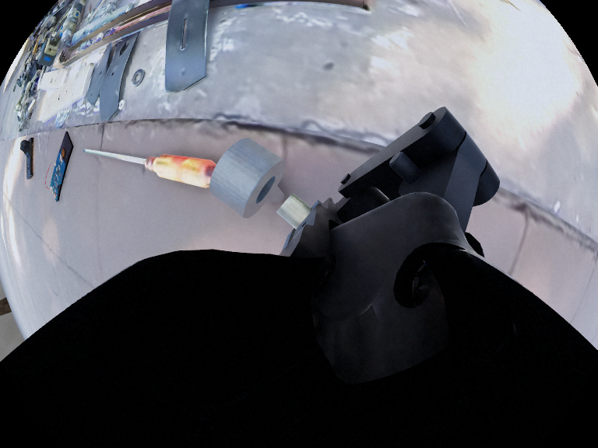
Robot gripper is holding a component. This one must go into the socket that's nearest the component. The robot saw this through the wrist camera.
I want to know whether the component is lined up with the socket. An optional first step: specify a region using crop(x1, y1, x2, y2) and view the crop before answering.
crop(220, 150, 320, 250)
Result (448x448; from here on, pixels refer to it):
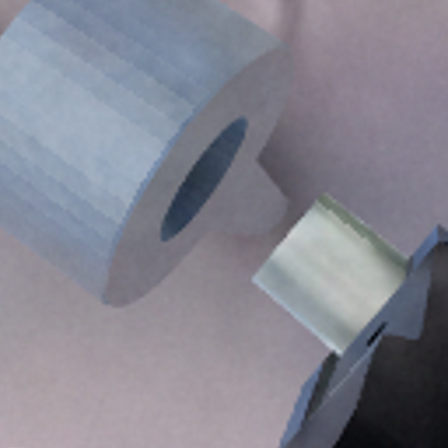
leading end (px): [287, 235]
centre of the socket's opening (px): [204, 179]
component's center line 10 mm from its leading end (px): [342, 281]
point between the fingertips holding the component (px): [428, 361]
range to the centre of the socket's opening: 14.5 cm
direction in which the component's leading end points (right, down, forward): [-0.76, -0.64, -0.10]
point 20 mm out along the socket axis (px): [319, 259]
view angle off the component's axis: 90°
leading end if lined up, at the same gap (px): [285, 235]
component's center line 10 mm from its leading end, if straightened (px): [346, 275]
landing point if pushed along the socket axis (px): [207, 180]
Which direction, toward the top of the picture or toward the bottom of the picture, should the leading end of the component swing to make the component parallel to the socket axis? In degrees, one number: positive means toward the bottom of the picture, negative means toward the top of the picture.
5
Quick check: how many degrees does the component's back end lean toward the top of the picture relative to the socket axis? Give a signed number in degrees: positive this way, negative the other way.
-5
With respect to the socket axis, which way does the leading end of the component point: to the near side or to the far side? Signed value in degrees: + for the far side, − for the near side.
-8
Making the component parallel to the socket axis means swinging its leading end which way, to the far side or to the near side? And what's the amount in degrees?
8° to the far side
